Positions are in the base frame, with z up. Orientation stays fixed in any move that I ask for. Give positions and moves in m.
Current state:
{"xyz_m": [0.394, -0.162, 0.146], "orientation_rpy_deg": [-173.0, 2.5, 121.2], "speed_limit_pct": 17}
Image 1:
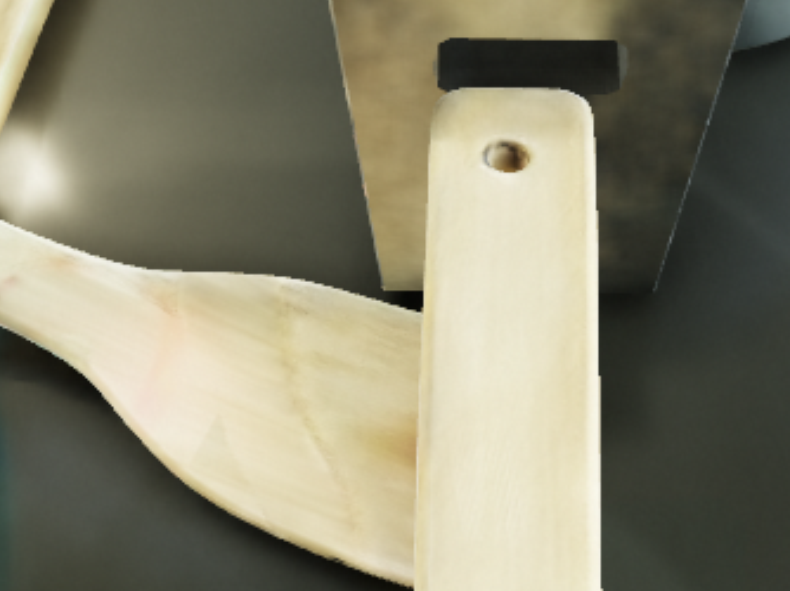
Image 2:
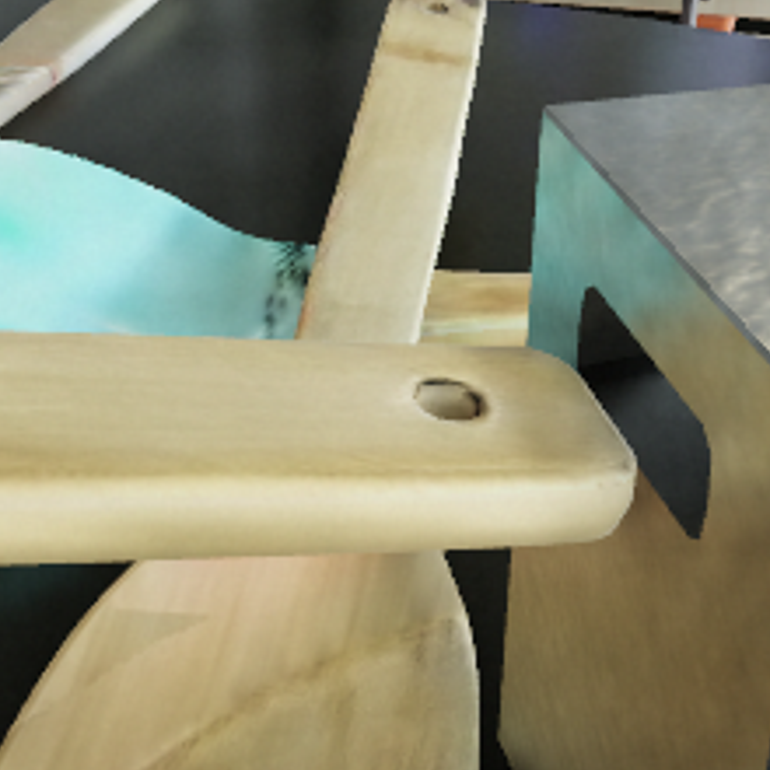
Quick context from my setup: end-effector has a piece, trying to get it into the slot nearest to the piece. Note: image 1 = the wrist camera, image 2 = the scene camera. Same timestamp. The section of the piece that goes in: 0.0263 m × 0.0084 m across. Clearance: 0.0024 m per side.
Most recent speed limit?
17%
